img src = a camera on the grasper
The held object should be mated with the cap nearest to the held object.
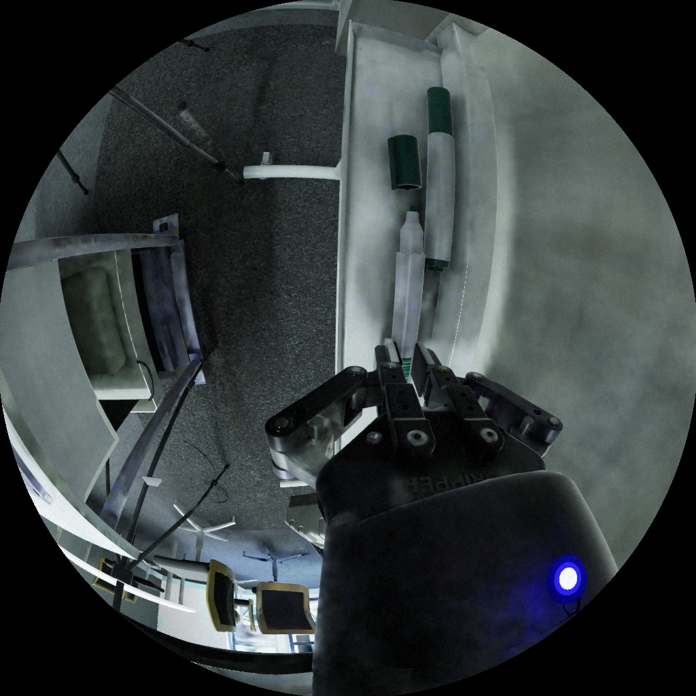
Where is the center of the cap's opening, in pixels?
[407, 187]

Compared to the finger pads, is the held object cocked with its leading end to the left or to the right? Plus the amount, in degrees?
1° left

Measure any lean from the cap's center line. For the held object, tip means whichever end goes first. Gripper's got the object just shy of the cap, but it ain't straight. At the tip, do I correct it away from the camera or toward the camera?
Toward

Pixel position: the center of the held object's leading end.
[412, 205]

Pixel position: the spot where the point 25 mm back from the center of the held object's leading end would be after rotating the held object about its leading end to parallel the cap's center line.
[414, 245]

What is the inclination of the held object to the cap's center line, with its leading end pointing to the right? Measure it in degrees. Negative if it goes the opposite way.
4

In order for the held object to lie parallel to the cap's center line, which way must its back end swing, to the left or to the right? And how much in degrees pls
4° right

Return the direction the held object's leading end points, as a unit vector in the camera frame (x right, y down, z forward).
[0.01, -0.92, -0.39]

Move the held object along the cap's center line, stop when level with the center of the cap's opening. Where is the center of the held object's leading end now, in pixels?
[411, 187]

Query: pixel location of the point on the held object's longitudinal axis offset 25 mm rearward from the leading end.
[411, 245]

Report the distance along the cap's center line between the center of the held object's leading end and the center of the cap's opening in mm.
12 mm

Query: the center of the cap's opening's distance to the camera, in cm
15.8 cm

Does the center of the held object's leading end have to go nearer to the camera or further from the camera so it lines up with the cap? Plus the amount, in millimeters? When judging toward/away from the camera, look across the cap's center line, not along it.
Can't tell exactly from this view: probably between 10 mm nearer and 4 mm further. I'd look again from closer, or from another side.

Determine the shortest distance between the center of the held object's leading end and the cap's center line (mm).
2
